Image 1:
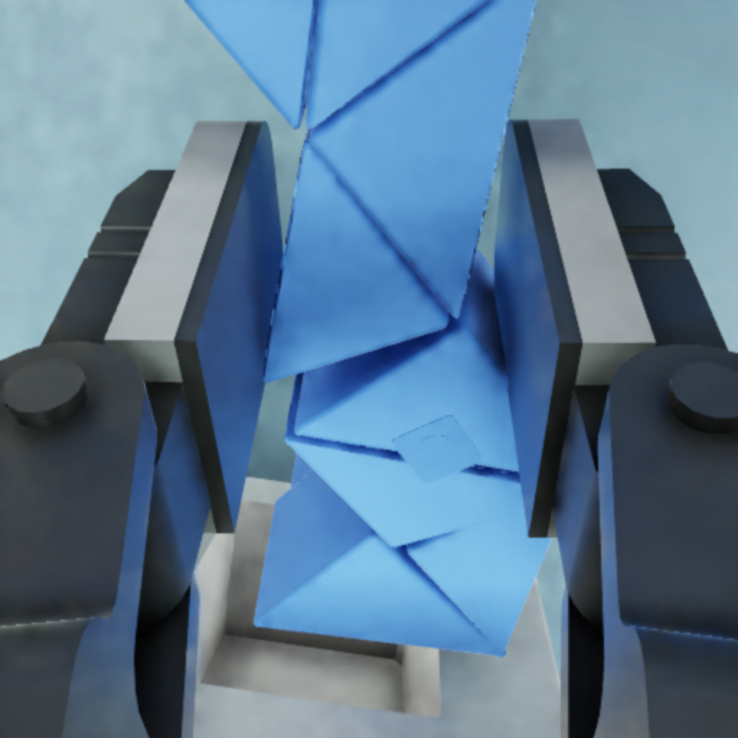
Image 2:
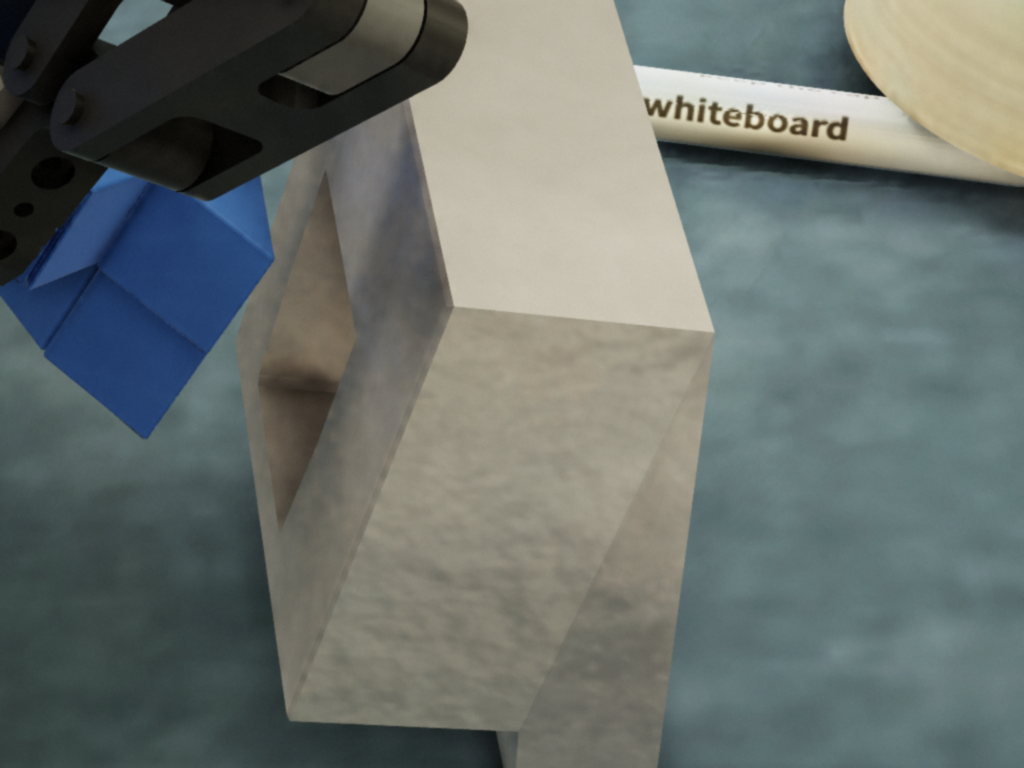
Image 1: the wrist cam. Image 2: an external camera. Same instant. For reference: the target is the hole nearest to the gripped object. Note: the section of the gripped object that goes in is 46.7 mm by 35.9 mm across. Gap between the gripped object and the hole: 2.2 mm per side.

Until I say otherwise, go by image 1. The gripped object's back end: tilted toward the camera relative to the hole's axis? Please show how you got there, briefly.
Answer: If it were straight, the gripped object would be seen about 60° from end-on
It's seen about 44° from end-on
Its back end leans 60 - 44 = 16° toward the camera, so its leading end points away from the camera
Final answer: Yes

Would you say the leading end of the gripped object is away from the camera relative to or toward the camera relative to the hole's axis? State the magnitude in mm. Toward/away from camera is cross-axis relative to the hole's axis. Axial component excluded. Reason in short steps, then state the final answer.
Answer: Image 1: leading end at (391, 520), hole at (315, 589)
Image 2: leading end at (203, 286), hole at (303, 357)
Let g be the gap along the axis, d the offset away from image 1's camera, and s the offset to the right in image 1
s ≈ 10.2 mm
In image 1 it looks 11.6 mm out along the axis: 0.82 g + 0.57 d - 0.02 s = 11.6
In image 2 it looks -10.5 mm across the axis (down is positive): 0.7 d - 0.72 s = -10.5
Solving: g = 17.5 mm, d = -4.5 mm
Final answer: Toward, 4.5 mm

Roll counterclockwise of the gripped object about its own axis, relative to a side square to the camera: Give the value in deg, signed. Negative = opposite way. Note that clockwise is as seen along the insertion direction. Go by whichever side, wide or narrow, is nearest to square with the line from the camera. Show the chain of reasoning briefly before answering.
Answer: Across its leading end, its midline runs from (285, 509) to (496, 531)
Square to the camera, that would run from (287, 501) to (496, 540)
So it's rolled about 6° counterclockwise
Final answer: 6

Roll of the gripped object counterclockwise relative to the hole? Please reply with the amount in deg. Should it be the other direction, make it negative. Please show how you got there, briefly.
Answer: Across its leading end, its midline runs from (285, 509) to (496, 531)
Matched to the hole, that would run from (286, 506) to (496, 535)
So it's rolled about 2° counterclockwise
Final answer: 2

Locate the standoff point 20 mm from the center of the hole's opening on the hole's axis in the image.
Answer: (330, 481)

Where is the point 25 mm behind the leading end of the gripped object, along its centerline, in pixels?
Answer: (414, 391)

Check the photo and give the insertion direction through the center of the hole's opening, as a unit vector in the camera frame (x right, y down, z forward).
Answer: [-0.14, 0.93, 0.35]

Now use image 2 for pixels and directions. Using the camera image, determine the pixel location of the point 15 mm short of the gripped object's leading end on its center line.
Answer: (124, 261)

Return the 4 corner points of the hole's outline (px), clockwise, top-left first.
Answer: (325, 167), (356, 336), (280, 543), (256, 374)

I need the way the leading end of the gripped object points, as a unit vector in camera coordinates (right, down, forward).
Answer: [0.82, 0.26, 0.50]

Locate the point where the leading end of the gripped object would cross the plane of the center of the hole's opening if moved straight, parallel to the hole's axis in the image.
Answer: (302, 296)

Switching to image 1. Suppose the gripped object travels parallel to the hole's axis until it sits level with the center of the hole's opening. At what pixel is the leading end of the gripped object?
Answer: (375, 616)
